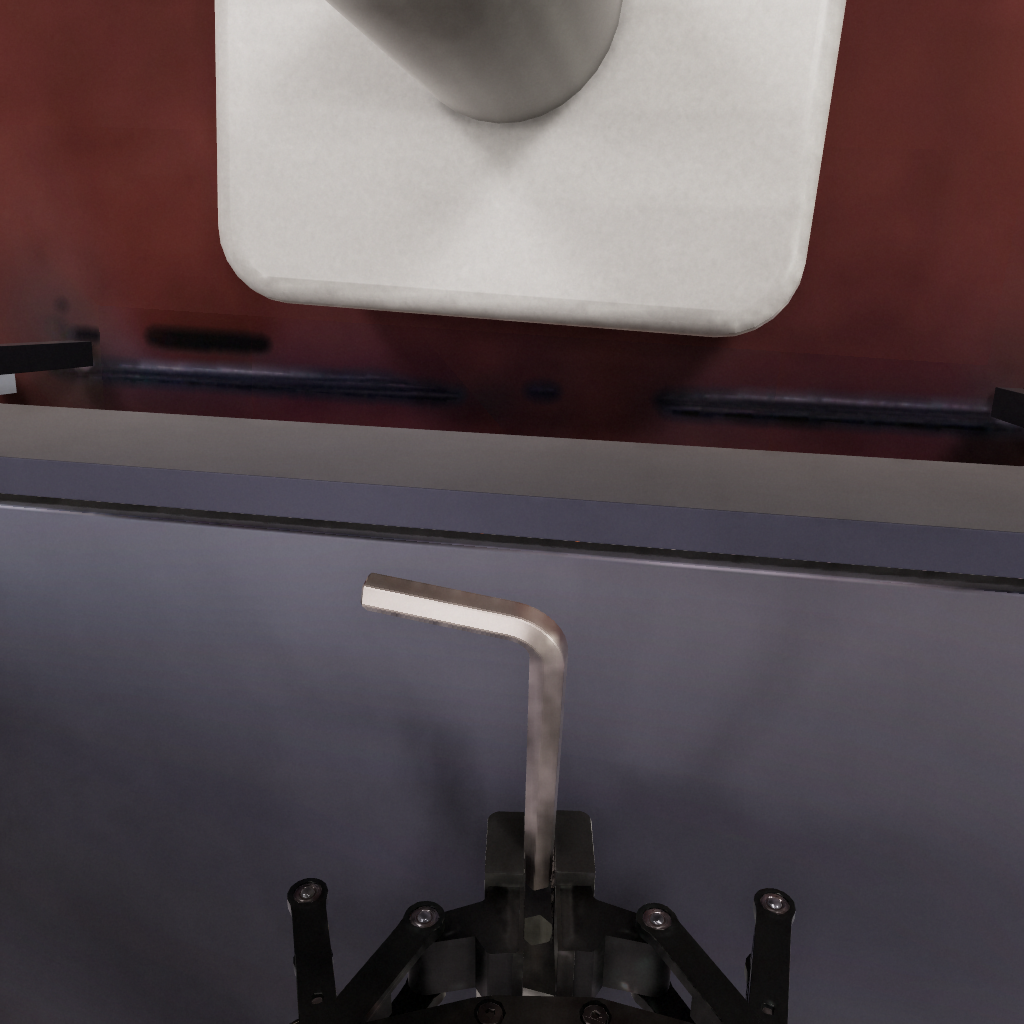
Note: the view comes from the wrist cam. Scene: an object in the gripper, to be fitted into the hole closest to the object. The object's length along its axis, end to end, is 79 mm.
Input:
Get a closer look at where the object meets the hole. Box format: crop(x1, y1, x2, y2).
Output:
crop(430, 754, 700, 1024)
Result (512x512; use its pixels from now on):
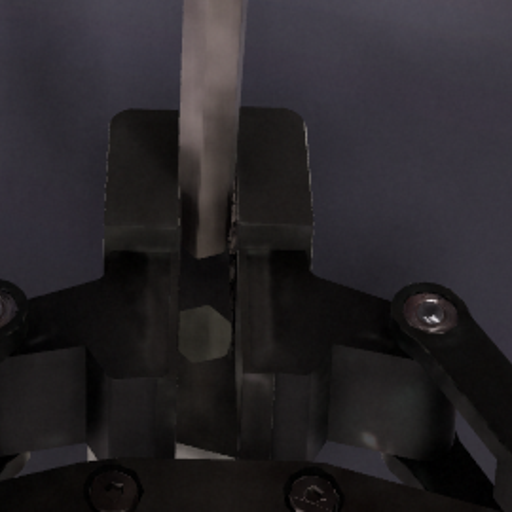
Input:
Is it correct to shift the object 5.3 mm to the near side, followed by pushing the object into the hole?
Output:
Not yet. Tilt the object's back end 14° to the far side, pivoting on its leading end. Then make that move, and guide it straight in.
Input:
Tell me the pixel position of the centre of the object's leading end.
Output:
(203, 233)
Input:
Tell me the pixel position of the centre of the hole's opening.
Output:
(201, 333)
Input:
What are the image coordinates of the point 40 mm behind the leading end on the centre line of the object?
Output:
(214, 25)
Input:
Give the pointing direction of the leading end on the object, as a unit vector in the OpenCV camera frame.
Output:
[-0.01, 0.77, 0.64]
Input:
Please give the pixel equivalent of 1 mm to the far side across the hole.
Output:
8.2
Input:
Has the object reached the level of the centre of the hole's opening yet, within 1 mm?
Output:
no
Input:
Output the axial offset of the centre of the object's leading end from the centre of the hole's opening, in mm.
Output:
9.2 mm
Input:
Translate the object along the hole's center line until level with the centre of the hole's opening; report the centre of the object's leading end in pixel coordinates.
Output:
(201, 291)
